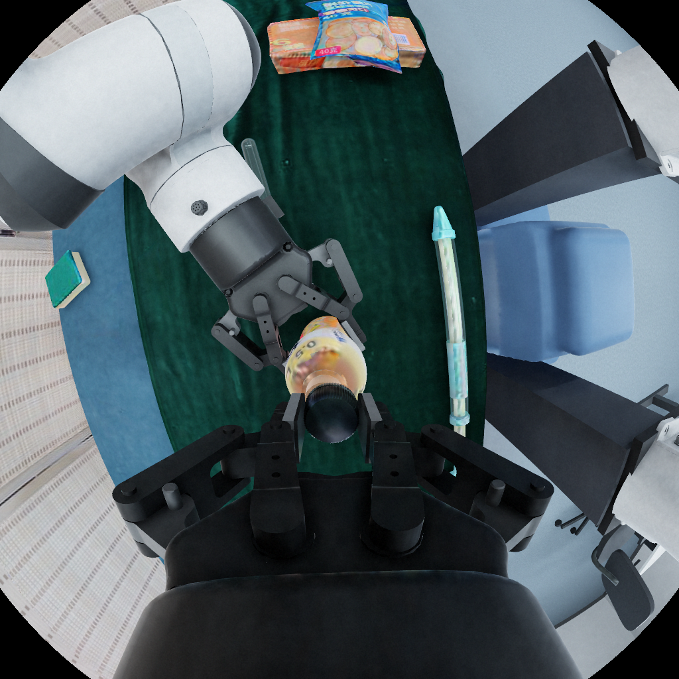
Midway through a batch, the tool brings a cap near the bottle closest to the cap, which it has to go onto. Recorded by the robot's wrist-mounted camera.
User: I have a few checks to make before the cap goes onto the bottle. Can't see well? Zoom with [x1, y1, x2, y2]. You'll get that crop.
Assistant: [290, 340, 390, 440]
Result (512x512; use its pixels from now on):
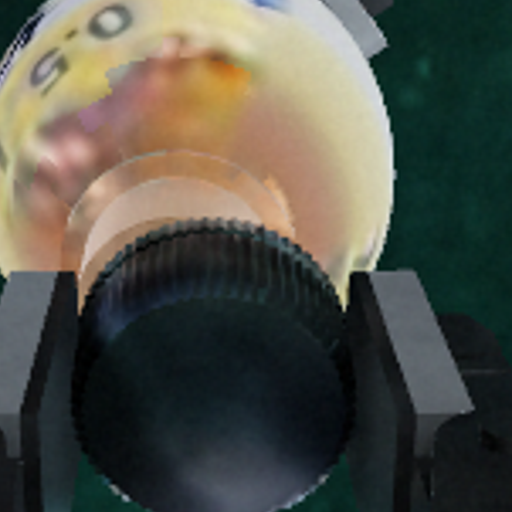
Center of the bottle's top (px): (178, 314)
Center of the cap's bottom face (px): (212, 341)
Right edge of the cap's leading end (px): (347, 342)
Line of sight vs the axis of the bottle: 22.9°
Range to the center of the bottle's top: 17.7 cm
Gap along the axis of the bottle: 12 mm
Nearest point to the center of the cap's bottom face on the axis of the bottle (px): (176, 356)
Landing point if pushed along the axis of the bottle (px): (211, 300)

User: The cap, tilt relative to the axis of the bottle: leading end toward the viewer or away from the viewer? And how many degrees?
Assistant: Toward, 2.2°

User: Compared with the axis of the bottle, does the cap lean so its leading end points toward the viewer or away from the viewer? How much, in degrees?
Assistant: Toward, 2.2°

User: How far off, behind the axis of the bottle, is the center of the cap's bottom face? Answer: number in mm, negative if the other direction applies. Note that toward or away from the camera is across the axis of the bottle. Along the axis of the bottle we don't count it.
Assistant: -2
